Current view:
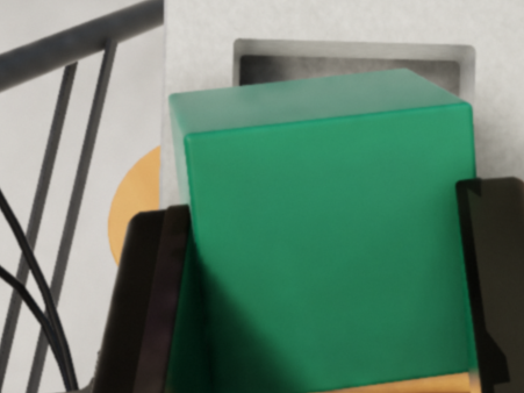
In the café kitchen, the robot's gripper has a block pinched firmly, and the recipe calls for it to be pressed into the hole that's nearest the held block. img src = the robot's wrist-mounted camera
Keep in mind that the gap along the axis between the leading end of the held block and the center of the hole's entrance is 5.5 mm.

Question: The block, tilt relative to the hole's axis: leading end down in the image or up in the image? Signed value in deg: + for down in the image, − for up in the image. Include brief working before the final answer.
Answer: Leading end at (300, 196)
20 mm back along its center line: (325, 234)
If it were straight, that would be at (299, 193)
The difference has a component of 40.7 px down in the image
At about 9.16 px/mm, that's 40.7 / 9.16 = 4.4 mm
Its back end leans asin(4.4 / 20) = 13° that way, so its leading end points up in the image
Answer: -13

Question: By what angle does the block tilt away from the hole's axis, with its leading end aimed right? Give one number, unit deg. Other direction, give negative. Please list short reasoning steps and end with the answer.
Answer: Leading end at (300, 196)
20 mm back along its center line: (325, 234)
If it were straight, that would be at (299, 193)
The difference has a component of 26.6 px right
At about 9.16 px/mm, that's 26.6 / 9.16 = 2.9 mm
Its back end leans asin(2.9 / 20) = 8° that way, so its leading end points left
Answer: -8

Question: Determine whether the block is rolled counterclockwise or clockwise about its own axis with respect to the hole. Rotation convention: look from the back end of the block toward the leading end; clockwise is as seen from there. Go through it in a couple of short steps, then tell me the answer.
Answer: Across its leading end, its midline runs from (180, 210) to (417, 182)
Matched to the hole, that would run from (179, 194) to (417, 198)
So it's rolled about 8° counterclockwise
Answer: Counterclockwise

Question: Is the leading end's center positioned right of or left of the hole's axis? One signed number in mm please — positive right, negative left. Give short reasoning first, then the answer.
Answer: Leading end at (300, 196), hole at (351, 161)
Gap along the axis ≈ 5.5 mm
Pushed straight in, it lands at (300, 197)
Its miss has a component of 51.4 px left
Scale that way ≈ 7.83 px/mm
Offset = 51.4 / 7.83 = 6.6 mm
Answer: -6.6

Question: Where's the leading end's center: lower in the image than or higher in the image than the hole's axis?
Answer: Lower

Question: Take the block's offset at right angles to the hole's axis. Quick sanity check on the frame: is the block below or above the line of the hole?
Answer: Below

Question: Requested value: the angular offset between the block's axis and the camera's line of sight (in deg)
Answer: 15°
